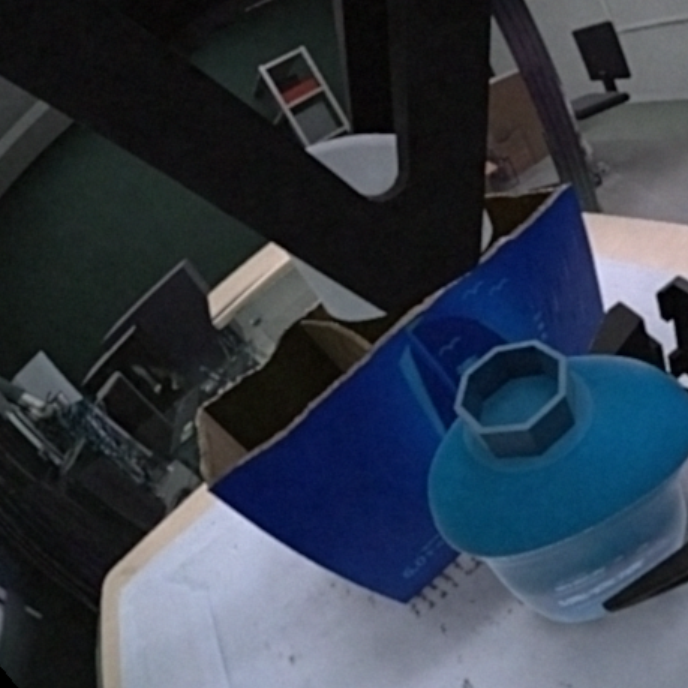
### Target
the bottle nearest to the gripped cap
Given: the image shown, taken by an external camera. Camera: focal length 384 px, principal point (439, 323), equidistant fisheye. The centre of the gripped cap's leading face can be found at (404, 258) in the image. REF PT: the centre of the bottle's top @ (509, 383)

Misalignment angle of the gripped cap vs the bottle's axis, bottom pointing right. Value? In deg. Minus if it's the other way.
-3

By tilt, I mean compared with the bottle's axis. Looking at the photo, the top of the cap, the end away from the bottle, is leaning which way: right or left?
right

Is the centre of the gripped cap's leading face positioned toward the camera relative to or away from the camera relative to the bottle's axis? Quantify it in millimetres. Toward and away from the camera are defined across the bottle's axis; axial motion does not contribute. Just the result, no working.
3 mm away

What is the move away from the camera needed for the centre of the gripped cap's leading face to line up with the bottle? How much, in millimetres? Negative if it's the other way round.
-3

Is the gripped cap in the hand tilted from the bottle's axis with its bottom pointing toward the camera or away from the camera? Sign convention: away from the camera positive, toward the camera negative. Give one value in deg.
2

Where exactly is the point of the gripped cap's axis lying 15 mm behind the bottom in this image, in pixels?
(364, 182)

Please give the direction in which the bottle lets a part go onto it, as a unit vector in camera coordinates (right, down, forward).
[0.43, 0.73, 0.53]

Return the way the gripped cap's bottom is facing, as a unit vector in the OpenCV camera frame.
[0.38, 0.73, 0.56]

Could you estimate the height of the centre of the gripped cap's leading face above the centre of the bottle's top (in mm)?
35

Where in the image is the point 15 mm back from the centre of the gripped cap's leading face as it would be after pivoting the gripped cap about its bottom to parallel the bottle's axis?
(360, 184)

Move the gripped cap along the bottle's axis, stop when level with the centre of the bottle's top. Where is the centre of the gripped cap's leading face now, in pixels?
(480, 388)

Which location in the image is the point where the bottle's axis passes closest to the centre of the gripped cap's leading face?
(439, 246)
